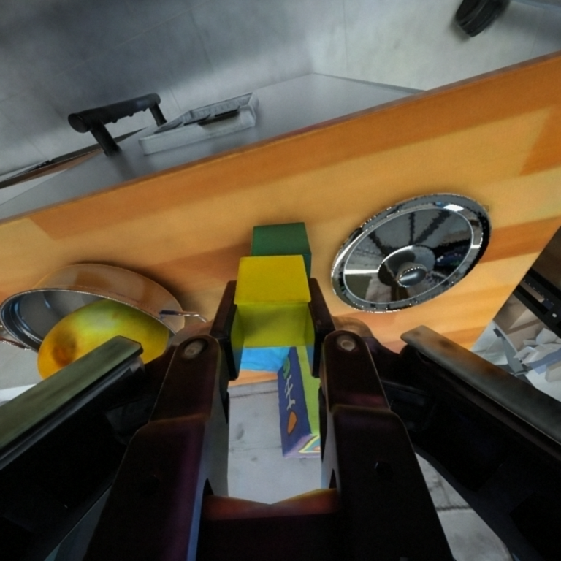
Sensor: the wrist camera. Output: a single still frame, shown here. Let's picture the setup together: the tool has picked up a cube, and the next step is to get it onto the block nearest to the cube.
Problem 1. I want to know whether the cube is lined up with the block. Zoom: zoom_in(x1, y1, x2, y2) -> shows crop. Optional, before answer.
zoom_in(150, 210, 310, 370)
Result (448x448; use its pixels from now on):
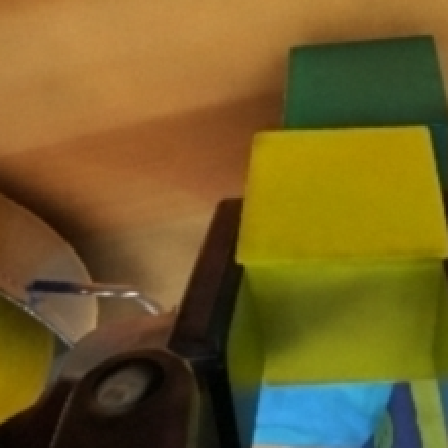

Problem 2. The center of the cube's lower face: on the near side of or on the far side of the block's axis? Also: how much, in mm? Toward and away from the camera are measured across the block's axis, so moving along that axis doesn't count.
1 mm to the near side

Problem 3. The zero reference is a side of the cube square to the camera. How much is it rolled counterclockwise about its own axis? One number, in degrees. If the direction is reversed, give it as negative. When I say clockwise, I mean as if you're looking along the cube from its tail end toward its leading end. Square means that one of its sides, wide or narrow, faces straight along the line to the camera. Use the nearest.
1.2

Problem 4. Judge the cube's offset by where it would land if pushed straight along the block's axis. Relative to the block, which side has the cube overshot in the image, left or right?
Left

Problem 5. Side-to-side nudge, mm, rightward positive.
5 mm

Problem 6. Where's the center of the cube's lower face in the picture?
(344, 196)

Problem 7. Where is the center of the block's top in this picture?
(371, 192)

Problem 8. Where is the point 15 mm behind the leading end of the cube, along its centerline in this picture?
(345, 258)

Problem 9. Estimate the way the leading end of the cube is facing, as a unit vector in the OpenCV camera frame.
[-0.04, -0.68, 0.73]

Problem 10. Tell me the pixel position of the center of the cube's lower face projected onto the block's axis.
(372, 198)
